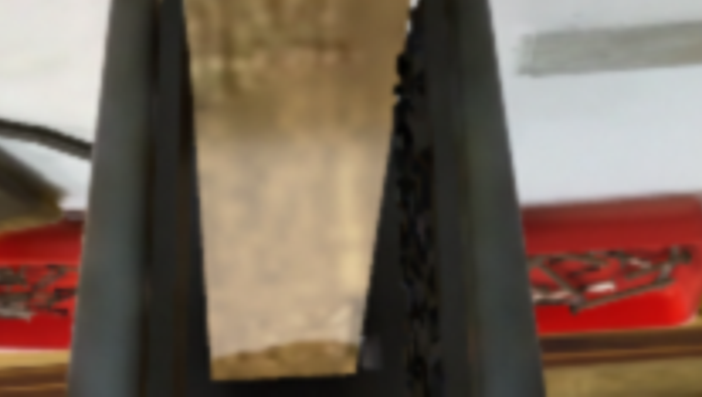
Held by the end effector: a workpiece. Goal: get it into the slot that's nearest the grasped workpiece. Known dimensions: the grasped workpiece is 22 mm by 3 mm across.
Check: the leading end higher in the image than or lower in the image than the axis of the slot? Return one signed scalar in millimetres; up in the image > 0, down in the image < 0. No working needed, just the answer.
-2.5
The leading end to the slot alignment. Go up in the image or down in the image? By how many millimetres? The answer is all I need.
up, 2.5 mm
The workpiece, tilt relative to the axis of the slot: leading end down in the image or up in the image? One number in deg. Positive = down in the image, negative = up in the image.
7.3
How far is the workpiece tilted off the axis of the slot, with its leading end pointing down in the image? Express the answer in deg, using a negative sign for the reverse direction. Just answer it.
7.3
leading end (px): (283, 367)
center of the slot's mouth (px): (295, 354)
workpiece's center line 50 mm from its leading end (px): (289, 216)
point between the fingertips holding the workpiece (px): (297, 31)
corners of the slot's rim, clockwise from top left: (218, 341), (369, 336), (371, 367), (218, 373)
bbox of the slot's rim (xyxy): [218, 336, 371, 373]
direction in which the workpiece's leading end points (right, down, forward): [-0.04, 0.64, 0.76]
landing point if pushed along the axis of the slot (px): (283, 370)
